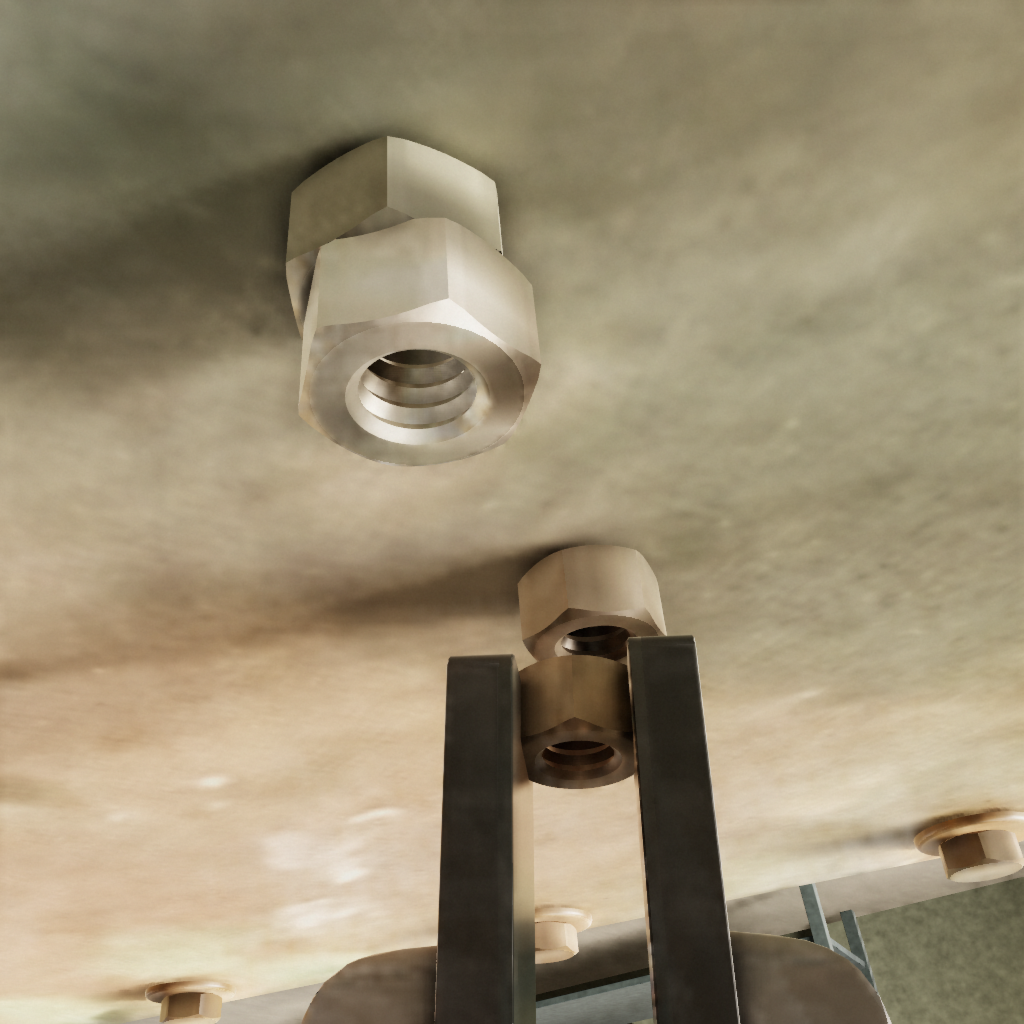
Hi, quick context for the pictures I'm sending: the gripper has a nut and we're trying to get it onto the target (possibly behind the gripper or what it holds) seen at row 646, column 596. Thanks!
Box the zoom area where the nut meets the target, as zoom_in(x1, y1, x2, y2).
zoom_in(370, 530, 740, 900)
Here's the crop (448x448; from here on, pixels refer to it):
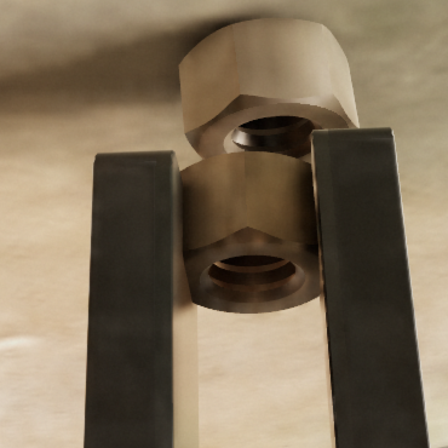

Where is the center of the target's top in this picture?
[273, 140]

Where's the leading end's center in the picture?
[248, 191]

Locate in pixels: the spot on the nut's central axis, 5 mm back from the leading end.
[250, 240]

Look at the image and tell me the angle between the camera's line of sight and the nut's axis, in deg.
60

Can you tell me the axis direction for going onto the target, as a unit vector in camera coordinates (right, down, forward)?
[-0.07, -0.82, 0.57]

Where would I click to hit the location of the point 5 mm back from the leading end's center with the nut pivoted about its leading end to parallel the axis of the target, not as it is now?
[254, 242]

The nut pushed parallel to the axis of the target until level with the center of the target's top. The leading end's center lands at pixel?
[244, 160]

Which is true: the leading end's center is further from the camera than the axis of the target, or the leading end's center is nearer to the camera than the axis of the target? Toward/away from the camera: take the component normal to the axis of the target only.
Further

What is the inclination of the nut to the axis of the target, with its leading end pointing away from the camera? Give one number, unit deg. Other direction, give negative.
+5

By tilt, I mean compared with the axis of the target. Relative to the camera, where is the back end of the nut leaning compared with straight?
Toward the camera
